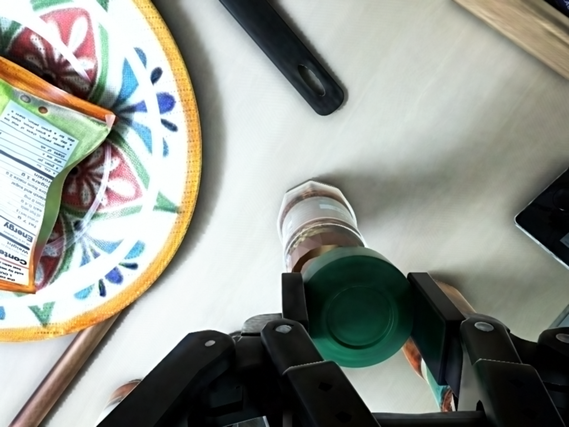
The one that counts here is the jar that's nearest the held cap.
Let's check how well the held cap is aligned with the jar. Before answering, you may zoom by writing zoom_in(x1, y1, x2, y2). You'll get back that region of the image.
zoom_in(260, 190, 420, 350)
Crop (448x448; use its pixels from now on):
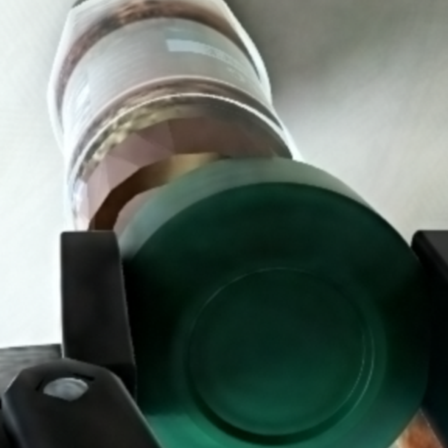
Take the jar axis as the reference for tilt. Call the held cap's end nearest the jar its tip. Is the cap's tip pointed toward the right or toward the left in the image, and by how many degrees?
Toward the left, 2°
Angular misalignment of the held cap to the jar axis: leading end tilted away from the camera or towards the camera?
Away
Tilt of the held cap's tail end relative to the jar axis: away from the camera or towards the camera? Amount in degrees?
Towards, 5 deg
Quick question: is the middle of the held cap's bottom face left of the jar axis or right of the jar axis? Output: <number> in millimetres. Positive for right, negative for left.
6
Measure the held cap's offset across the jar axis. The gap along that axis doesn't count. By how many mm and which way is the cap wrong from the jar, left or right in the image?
6 mm right
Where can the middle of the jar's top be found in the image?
[199, 267]
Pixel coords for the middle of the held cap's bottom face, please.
[252, 298]
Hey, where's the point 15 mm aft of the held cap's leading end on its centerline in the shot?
[272, 343]
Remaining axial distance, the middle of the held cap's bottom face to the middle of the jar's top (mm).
15 mm
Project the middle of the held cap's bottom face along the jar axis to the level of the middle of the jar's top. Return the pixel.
[237, 253]
